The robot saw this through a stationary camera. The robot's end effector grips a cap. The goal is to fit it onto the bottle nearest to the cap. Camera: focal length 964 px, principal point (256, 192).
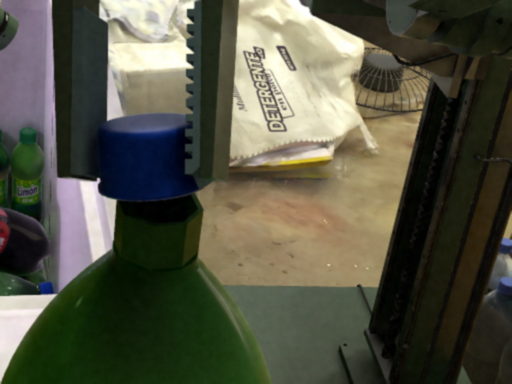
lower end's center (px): (153, 185)
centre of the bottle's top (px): (160, 203)
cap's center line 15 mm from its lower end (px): (149, 134)
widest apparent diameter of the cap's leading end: 110 px
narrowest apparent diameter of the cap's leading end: 30 px
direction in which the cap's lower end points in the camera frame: [0.05, 0.96, 0.28]
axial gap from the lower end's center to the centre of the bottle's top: 0.0054 m
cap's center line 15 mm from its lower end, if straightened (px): (158, 139)
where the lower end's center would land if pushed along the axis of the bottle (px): (151, 201)
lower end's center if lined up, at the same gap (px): (161, 187)

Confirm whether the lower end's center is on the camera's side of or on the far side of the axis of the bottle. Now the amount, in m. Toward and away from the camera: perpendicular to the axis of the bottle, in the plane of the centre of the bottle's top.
far side, 0.0006 m

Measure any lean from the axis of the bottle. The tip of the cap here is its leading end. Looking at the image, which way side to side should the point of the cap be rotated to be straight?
Left

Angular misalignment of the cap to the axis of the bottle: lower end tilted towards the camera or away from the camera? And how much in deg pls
towards, 15°

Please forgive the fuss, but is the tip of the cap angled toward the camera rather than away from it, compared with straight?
Yes
